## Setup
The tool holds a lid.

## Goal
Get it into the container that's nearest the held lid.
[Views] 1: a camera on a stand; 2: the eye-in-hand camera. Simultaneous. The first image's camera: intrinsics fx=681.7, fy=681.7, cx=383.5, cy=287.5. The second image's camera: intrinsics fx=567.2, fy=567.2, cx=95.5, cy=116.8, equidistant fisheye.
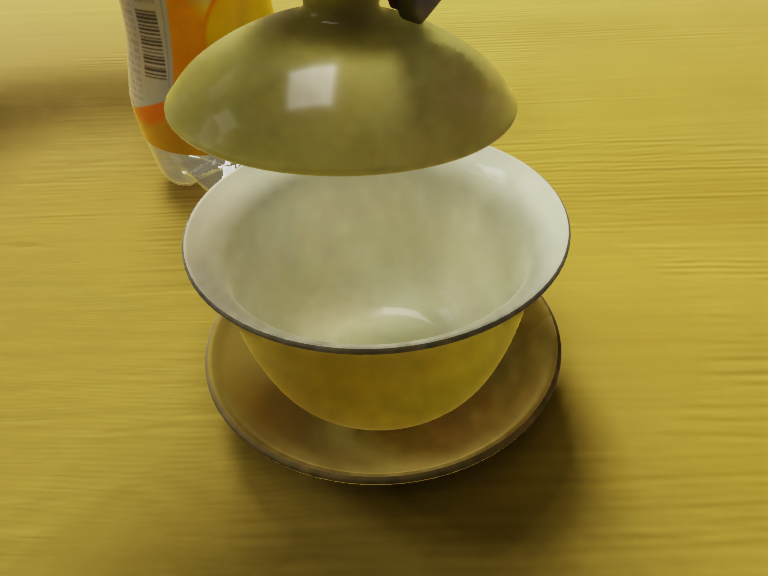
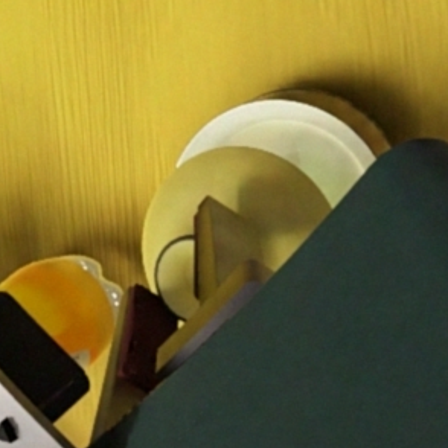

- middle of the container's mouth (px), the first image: (375, 216)
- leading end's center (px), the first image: (343, 100)
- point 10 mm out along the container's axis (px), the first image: (373, 179)
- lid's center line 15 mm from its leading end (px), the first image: (341, 28)
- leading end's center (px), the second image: (237, 257)
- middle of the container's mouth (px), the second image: (274, 221)
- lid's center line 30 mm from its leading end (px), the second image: (195, 281)
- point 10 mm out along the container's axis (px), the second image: (266, 227)
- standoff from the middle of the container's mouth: 27 mm
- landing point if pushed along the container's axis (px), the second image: (262, 235)
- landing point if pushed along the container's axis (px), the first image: (351, 205)

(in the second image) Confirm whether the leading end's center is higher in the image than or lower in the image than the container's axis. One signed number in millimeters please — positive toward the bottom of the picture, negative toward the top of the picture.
+6

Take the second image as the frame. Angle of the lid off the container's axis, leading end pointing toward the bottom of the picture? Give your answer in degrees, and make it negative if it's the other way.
+3

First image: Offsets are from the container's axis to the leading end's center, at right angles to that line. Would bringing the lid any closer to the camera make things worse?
No

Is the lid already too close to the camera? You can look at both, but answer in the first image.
No
